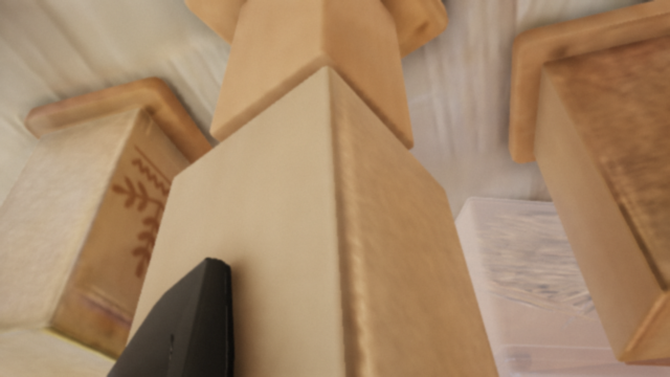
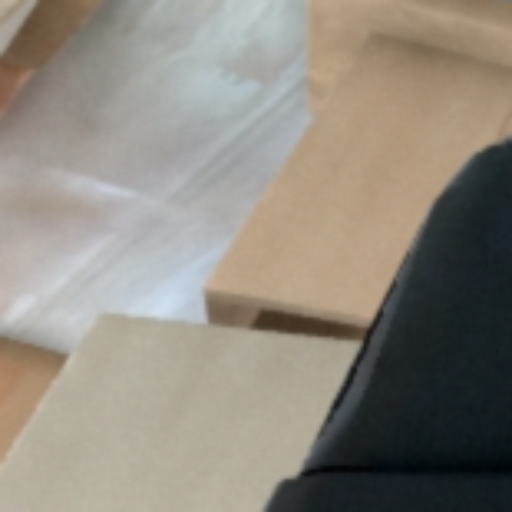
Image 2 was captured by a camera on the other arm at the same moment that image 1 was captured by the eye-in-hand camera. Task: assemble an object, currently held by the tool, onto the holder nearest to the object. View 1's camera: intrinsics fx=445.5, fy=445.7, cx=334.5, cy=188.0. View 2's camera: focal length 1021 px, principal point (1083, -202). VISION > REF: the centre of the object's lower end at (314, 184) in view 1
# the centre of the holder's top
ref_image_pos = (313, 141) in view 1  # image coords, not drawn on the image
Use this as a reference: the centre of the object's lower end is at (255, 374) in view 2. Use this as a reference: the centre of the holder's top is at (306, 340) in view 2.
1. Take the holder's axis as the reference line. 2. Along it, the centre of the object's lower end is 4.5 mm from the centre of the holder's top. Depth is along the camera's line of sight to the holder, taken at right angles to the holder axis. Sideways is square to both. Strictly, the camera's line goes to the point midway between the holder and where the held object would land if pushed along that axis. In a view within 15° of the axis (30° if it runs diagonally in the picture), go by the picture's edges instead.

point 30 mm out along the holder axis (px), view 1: (308, 268)
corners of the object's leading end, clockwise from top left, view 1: (170, 178), (327, 62), (447, 190), (305, 262)
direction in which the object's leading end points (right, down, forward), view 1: [-0.05, -0.73, 0.68]
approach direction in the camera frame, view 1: [0.00, -0.77, 0.64]
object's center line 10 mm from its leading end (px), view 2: (223, 439)
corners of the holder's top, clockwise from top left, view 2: (198, 287), (408, 325), (398, 385), (208, 354)
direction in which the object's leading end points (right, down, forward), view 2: [-0.06, -0.66, 0.75]
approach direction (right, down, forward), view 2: [0.01, -0.65, 0.76]
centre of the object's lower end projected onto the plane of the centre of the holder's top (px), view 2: (271, 347)
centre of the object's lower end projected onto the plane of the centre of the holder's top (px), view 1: (314, 169)
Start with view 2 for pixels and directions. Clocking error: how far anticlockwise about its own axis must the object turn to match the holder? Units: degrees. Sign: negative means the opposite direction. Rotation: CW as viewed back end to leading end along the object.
1
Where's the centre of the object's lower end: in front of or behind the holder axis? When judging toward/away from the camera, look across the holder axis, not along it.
behind
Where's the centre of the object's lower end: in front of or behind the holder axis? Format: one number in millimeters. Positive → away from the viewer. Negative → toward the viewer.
7.6
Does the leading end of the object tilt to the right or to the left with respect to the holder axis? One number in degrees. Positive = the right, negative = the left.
-4
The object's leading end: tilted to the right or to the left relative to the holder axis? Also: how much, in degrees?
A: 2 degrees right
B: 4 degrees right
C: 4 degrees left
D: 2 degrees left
C
